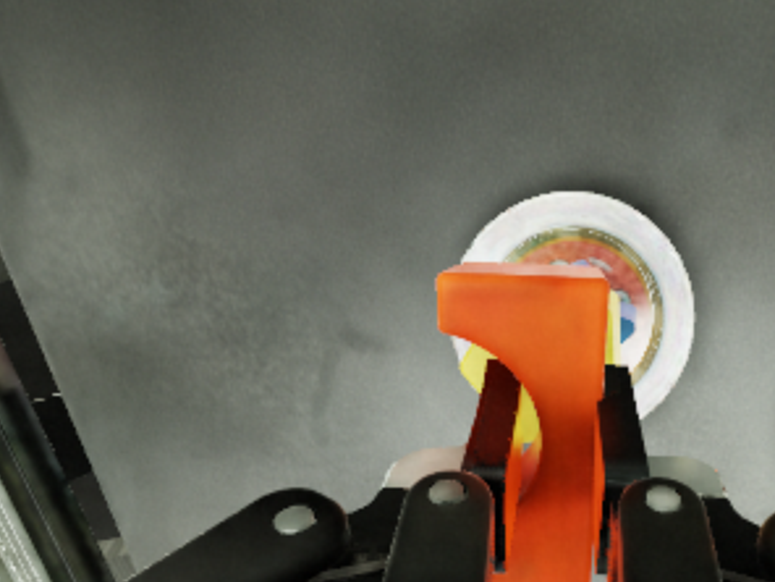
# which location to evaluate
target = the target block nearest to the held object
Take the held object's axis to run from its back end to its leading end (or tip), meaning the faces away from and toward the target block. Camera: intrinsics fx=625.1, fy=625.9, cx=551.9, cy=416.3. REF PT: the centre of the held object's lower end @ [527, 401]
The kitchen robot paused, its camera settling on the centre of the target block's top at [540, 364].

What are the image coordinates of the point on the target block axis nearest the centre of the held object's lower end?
[531, 377]

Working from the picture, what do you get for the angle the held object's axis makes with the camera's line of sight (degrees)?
16.3

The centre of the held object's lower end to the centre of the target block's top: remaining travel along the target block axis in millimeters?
Unclear when looking along the axis: about 9 to 25 mm. A look from the side would help.

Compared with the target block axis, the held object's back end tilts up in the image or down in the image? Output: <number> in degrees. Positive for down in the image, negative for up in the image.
0.9

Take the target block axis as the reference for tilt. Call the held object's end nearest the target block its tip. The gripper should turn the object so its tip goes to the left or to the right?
So the tip goes to the right.

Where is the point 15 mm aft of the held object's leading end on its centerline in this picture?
[523, 421]

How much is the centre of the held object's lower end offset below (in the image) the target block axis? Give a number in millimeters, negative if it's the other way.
5

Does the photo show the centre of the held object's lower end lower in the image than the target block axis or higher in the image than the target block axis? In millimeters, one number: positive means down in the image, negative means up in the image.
5

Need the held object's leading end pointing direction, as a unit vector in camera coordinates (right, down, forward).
[0.02, -0.30, 0.95]

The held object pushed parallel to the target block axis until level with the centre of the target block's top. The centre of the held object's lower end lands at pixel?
[537, 386]
